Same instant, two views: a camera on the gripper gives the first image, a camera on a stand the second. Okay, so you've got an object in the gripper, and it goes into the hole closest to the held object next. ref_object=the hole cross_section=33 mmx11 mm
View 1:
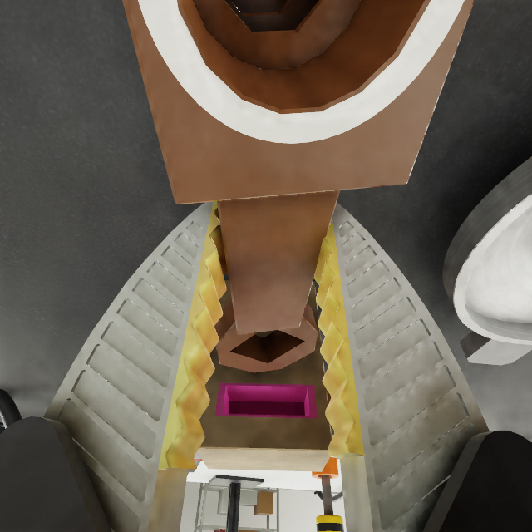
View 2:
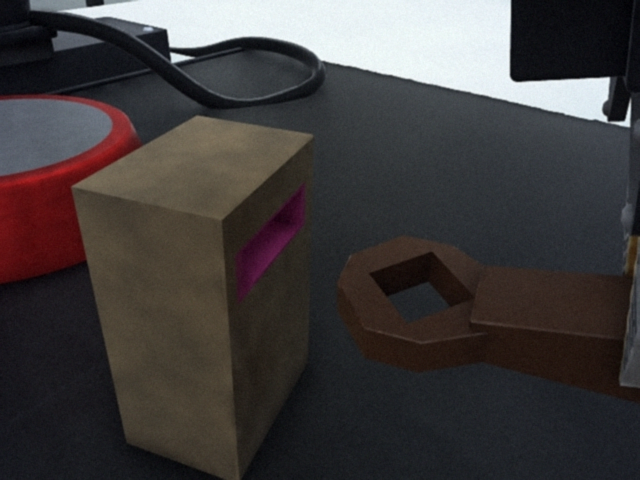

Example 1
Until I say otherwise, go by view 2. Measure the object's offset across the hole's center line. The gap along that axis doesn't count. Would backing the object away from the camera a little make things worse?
Yes
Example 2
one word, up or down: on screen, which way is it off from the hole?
down
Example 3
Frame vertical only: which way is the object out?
Toward the bottom
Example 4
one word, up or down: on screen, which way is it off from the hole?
down
